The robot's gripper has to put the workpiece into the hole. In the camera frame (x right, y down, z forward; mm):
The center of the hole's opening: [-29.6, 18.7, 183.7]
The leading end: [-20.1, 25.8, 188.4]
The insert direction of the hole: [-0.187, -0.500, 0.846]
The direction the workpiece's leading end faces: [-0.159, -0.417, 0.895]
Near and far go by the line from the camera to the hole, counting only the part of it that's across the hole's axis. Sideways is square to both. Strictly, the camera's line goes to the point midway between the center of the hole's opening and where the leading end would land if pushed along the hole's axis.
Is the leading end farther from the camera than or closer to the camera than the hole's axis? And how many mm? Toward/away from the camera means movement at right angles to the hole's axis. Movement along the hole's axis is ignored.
farther, 9 mm

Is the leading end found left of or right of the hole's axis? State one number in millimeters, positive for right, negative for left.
9

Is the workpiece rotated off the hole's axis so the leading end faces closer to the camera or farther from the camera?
farther

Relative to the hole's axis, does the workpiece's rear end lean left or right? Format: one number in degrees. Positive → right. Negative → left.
-1
